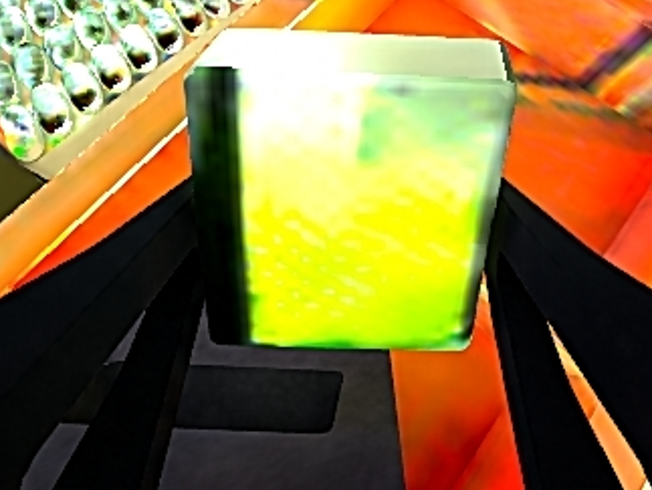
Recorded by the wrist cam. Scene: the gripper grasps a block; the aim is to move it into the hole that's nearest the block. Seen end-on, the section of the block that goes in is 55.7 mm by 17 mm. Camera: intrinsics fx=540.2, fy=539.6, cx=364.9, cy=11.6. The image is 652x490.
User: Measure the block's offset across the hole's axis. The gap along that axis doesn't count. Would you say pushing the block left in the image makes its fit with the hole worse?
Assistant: No

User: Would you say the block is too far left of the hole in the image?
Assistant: No

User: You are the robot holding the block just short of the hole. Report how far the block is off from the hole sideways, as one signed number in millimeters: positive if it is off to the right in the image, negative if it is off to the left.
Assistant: +28 mm

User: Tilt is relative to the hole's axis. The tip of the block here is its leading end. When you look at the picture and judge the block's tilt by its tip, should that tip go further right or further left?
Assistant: The tip should go further left.

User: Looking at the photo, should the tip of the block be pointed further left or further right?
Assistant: It should be pointed further left.

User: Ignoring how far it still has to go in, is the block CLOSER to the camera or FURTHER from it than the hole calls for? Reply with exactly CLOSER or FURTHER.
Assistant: CLOSER

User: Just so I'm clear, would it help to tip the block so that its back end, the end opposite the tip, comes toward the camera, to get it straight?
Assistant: No
